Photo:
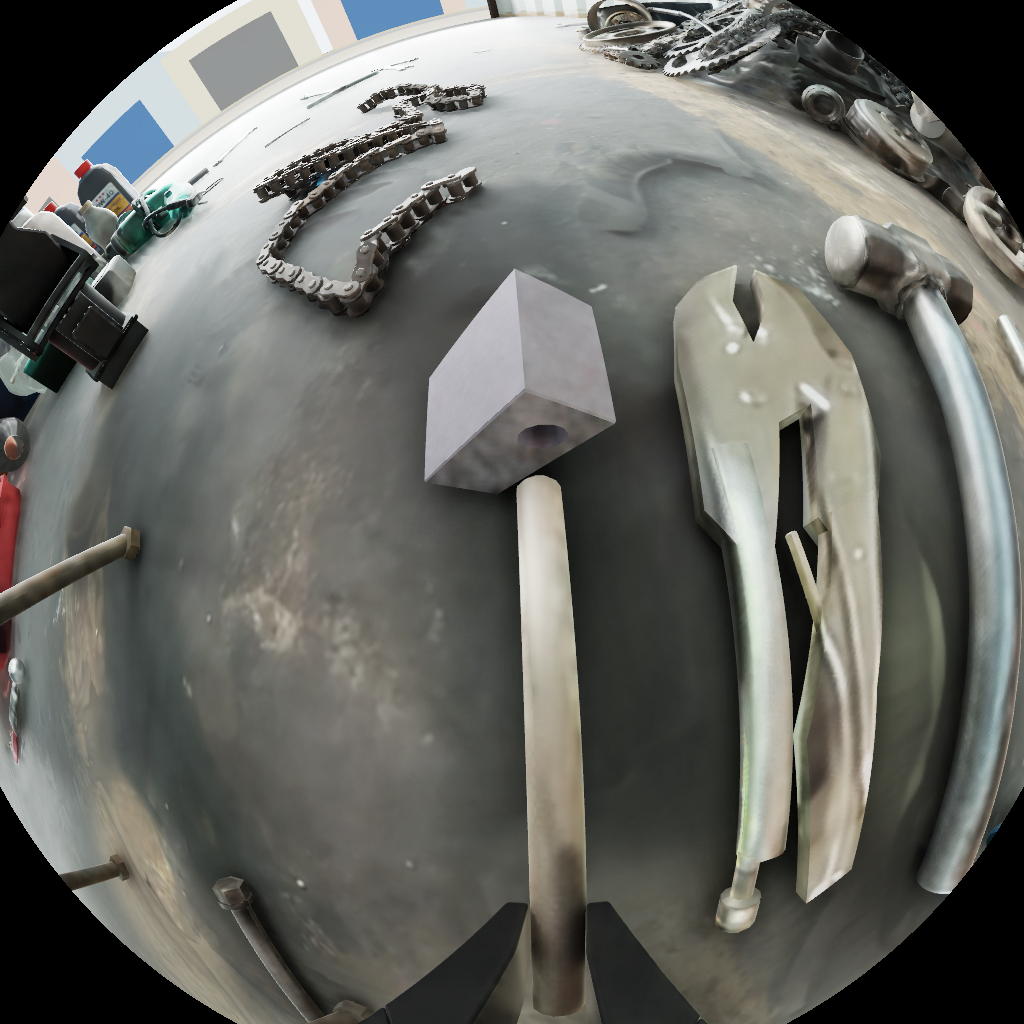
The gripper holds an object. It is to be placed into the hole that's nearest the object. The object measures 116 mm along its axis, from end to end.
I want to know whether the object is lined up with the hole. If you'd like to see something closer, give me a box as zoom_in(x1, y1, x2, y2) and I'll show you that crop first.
zoom_in(410, 400, 680, 670)
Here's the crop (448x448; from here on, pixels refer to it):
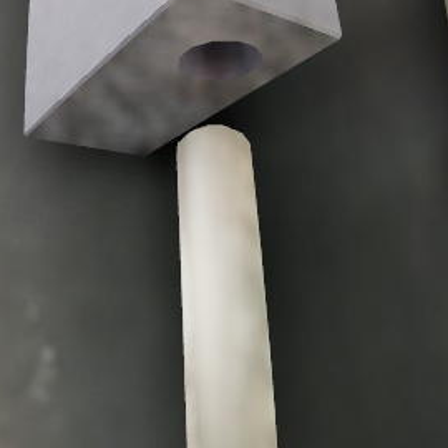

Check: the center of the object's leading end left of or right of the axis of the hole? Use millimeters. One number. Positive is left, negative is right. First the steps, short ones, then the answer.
Leading end at [212, 140], hole at [220, 61]
Gap along the axis ≈ 8.3 mm
Pushed straight in, it lands at [208, 86]
Its miss has a component of 14.1 px left
Scale that way ≈ 7.32 px/mm
Offset = 14.1 / 7.32 = 1.9 mm
Final answer: 1.9

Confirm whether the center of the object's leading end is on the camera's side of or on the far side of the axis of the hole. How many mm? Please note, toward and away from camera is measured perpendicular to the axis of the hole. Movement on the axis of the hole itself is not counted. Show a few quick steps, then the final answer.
Leading end at [212, 140], hole at [220, 61]
Gap along the axis ≈ 8.3 mm
Pushed straight in, it lands at [208, 86]
Its miss has a component of 23.7 px away from the camera
Scale that way ≈ 3.25 px/mm
Offset = 23.7 / 3.25 = 7.3 mm
Final answer: Far side, 7.3 mm

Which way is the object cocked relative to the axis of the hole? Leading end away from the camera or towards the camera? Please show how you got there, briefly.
If it were straight, the object would be seen about 69° from end-on
It's seen about 56° from end-on
Its rear end leans 69 - 56 = 13° towards the camera, so its leading end points away from the camera
Final answer: Away

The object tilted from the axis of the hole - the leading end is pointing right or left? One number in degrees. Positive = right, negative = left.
0

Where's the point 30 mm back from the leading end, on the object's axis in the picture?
[226, 355]

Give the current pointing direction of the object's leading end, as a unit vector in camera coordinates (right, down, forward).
[-0.03, -0.86, 0.51]

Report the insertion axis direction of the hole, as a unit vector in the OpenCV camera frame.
[-0.05, -0.95, 0.29]

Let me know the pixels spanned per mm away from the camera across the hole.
3.5

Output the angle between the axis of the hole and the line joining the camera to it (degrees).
62 degrees
